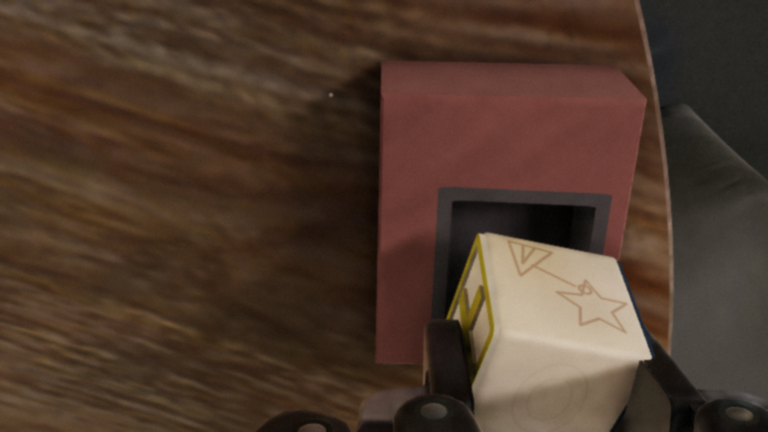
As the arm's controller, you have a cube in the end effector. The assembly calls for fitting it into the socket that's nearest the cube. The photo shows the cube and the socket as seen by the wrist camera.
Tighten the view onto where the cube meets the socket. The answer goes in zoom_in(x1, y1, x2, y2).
zoom_in(350, 122, 660, 432)
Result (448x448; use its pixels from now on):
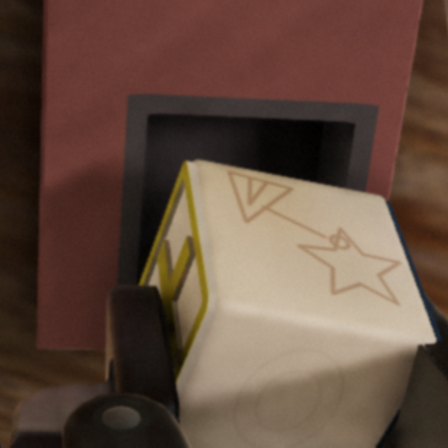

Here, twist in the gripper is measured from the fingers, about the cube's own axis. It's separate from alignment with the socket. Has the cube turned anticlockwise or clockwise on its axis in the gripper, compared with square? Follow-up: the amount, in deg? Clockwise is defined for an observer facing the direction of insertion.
12° clockwise

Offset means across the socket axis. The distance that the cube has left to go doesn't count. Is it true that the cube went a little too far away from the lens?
Yes

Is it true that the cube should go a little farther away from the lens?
No

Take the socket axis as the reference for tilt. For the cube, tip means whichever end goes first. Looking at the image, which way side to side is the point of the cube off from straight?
Right

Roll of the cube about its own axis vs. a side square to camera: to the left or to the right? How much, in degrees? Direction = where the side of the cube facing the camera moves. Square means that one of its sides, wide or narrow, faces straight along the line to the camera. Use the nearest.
26° right

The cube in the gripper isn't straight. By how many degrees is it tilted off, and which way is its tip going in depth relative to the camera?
10°, tip toward the camera

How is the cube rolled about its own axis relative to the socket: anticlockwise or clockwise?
Clockwise

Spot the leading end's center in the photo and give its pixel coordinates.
(255, 248)

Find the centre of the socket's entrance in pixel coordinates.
(242, 206)

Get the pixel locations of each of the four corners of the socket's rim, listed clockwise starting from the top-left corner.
(147, 113), (356, 117), (329, 292), (136, 289)

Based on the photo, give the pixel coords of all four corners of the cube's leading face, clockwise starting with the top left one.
(185, 153), (390, 189), (317, 331), (132, 302)

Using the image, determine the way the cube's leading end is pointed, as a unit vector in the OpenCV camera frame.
[0.01, -0.61, 0.79]

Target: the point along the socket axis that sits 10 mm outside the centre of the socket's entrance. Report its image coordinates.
(251, 239)

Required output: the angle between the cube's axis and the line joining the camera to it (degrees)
44

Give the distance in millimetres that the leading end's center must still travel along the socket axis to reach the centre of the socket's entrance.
10 mm

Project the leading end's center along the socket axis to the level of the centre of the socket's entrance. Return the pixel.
(246, 215)
